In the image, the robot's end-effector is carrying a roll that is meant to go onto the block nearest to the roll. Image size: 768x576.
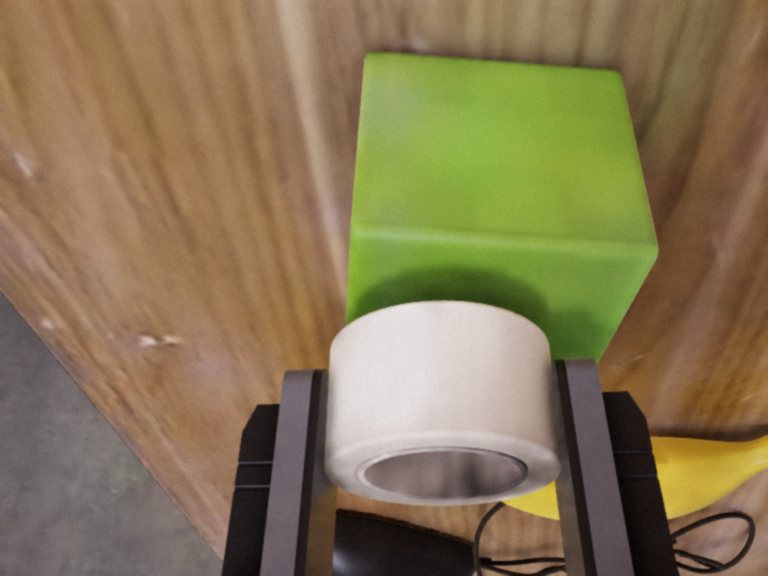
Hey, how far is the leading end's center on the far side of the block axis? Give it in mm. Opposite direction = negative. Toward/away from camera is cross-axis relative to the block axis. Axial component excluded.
-10.2
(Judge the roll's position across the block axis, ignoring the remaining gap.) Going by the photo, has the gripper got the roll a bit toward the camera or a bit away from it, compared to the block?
A bit toward the camera, 10.2 mm.
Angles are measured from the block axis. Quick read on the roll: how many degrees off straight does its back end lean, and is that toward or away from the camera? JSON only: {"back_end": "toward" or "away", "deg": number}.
{"back_end": "away", "deg": 6}
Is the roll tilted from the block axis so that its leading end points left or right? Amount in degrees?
left, 1°
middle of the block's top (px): (481, 327)
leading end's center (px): (438, 352)
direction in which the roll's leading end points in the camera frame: [0.01, -0.86, 0.50]
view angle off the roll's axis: 64°
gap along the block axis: 11.9 mm
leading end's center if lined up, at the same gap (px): (484, 379)
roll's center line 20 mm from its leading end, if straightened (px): (439, 454)
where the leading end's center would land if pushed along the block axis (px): (438, 299)
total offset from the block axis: 13.1 mm
